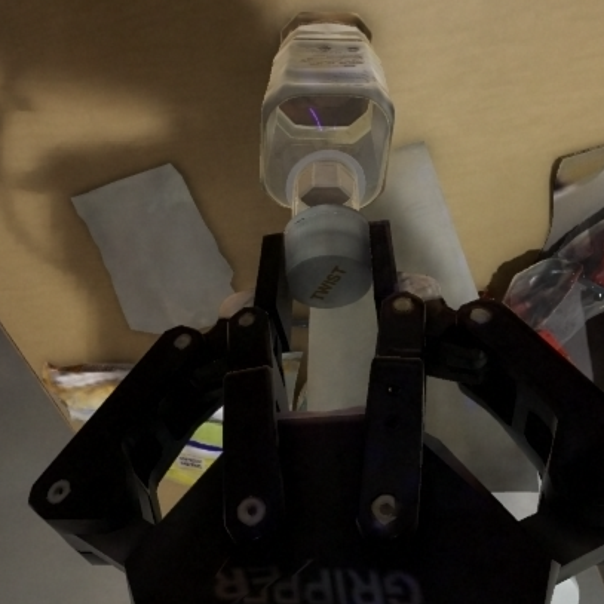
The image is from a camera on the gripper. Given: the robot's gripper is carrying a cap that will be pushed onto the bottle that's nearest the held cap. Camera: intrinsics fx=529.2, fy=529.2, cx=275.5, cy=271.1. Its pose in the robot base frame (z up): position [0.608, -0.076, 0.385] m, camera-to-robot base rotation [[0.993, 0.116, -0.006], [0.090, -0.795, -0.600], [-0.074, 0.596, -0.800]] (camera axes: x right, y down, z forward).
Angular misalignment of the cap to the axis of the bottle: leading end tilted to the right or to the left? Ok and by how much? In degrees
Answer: 1 degree left
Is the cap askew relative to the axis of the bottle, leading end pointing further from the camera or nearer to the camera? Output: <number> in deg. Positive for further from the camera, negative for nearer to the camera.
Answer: -14
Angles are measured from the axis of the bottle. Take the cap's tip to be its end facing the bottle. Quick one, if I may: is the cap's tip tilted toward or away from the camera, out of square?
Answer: Toward
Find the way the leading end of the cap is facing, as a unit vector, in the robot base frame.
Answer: [-0.06, 0.23, -0.97]
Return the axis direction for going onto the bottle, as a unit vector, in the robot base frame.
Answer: [0.00, 0.00, -1.00]
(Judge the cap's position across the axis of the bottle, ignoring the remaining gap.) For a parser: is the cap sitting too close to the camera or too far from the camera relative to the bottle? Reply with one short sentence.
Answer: It is too far from the camera.
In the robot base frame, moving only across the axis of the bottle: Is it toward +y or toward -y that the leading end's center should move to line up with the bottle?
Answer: +y
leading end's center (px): [326, 236]
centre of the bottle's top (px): [325, 214]
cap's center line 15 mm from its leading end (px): [328, 268]
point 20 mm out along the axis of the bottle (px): [325, 244]
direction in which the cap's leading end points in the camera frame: [0.03, -0.77, 0.64]
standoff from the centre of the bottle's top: 12 mm
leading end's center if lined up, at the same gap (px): [325, 230]
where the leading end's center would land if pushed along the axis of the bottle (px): [326, 219]
